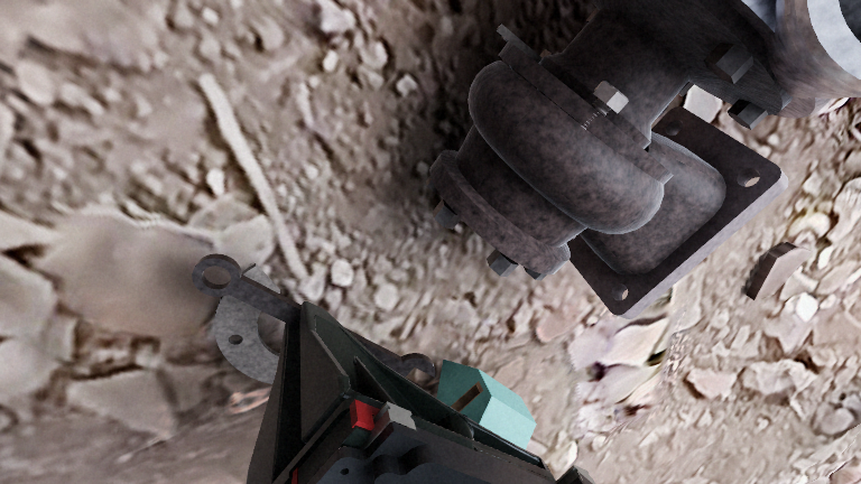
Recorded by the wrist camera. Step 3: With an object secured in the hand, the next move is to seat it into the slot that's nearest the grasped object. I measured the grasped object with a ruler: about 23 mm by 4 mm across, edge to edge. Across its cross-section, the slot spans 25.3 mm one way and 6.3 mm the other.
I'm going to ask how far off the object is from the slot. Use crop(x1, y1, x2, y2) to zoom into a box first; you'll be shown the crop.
crop(370, 270, 540, 440)
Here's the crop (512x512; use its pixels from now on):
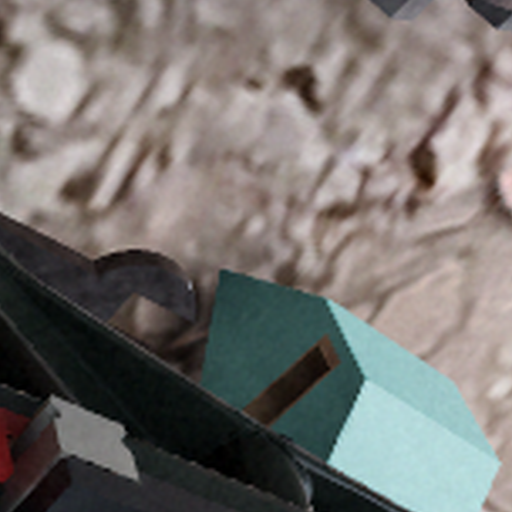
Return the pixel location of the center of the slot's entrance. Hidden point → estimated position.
(276, 399)
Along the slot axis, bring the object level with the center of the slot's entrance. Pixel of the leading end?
(297, 407)
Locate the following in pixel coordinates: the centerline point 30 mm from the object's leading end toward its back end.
(34, 264)
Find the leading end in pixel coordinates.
(173, 334)
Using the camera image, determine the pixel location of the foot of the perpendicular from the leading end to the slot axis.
(152, 327)
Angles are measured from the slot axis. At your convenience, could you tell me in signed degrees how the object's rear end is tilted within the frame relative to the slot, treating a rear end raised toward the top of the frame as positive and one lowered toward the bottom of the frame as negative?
-2.9°
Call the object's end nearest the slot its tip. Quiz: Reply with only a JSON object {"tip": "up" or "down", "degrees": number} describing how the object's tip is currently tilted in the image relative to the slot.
{"tip": "up", "degrees": 2.9}
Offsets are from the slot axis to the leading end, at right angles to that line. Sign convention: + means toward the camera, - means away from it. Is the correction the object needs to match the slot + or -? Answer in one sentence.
The correction is -.
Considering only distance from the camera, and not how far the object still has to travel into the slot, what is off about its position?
It is too close to the camera
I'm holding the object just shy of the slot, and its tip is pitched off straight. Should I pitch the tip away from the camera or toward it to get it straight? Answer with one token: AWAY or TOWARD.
AWAY
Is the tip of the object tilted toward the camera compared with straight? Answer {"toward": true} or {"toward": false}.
{"toward": true}
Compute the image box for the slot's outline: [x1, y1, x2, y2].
[224, 344, 330, 455]
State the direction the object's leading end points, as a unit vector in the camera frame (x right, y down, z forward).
[0.75, 0.51, 0.42]
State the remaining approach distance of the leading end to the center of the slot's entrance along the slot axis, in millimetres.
34 mm
